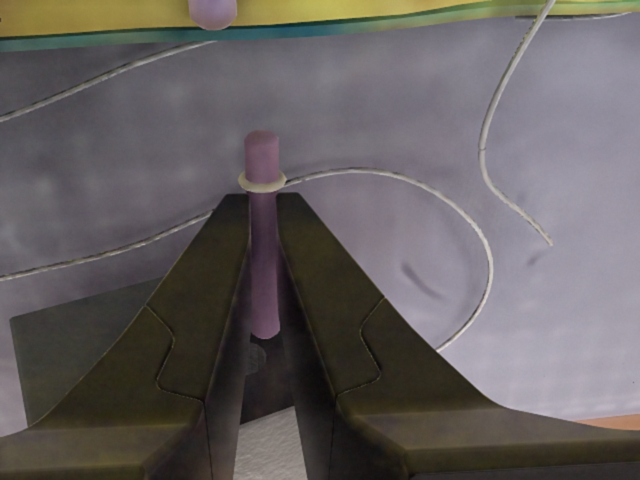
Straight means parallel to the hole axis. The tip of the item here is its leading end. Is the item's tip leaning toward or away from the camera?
It's leaning toward the camera.
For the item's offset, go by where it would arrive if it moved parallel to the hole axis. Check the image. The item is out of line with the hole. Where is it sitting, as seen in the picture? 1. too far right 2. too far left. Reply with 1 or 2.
1
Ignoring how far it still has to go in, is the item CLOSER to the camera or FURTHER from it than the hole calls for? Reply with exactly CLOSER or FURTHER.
FURTHER
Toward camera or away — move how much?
2.2 mm toward the camera.
